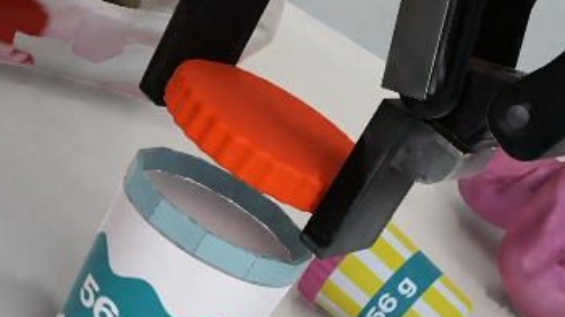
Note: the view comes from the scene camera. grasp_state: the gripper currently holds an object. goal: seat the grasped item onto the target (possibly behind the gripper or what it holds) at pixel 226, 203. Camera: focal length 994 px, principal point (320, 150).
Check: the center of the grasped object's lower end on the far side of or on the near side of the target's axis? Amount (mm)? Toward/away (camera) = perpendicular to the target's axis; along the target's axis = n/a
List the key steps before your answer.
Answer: Bottom at (264, 149), target at (226, 203)
Gap along the axis ≈ 14.1 mm
Pushed straight on, it lands at (232, 200)
Its miss has a component of 5.6 px to the far side
Scale that way ≈ 1.34 px/mm
Offset = 5.6 / 1.34 = 4.2 mm
Final answer: far side, 4.2 mm
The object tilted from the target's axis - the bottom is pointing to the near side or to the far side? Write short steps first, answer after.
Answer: Bottom at (264, 149)
10 mm back along its center line: (287, 113)
If it were straight, that would be at (287, 112)
The difference has a component of 0.7 px to the near side
At about 0.9 px/mm, that's 0.7 / 0.9 = 0.8 mm
Its top leans asin(0.8 / 10) = 5° that way, so its bottom points to the far side
Final answer: far side
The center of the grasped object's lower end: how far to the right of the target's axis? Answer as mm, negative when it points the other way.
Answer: 0.8
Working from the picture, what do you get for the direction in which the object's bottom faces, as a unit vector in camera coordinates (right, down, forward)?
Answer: [-0.52, 0.80, 0.28]
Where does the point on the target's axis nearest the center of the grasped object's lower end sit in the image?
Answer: (258, 151)
